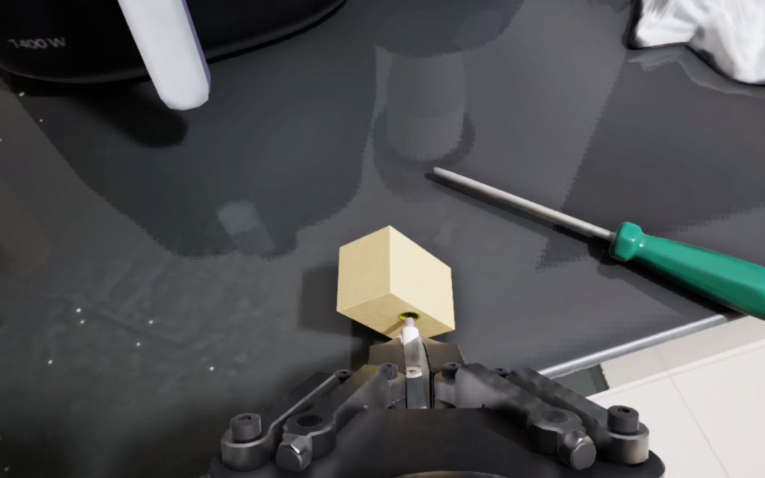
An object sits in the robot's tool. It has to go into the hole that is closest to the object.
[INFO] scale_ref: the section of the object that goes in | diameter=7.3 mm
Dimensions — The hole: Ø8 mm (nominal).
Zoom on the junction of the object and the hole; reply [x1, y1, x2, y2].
[350, 300, 450, 400]
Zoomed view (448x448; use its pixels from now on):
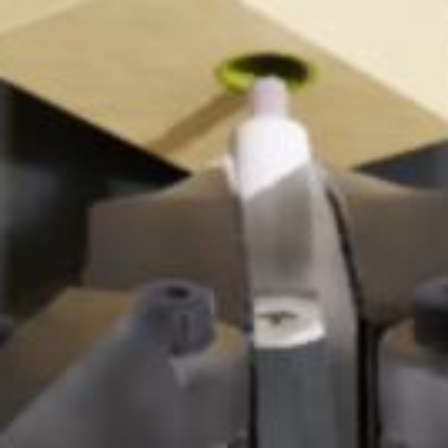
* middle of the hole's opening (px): [266, 72]
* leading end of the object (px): [265, 82]
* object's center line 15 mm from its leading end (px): [272, 233]
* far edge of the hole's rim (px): [266, 91]
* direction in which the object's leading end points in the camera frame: [-0.01, -0.81, 0.58]
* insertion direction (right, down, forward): [0.00, -0.84, 0.54]
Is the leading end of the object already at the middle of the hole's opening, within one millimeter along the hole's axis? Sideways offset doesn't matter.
yes
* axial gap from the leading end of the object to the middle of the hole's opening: 0.6 mm
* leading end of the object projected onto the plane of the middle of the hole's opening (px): [265, 76]
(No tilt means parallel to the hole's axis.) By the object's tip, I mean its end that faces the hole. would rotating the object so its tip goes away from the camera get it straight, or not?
no
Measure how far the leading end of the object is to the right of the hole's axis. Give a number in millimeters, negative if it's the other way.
-0.1
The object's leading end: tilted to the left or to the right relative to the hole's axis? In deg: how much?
1° left
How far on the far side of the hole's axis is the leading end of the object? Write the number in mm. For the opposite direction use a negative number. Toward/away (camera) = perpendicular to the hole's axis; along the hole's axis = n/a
0.7
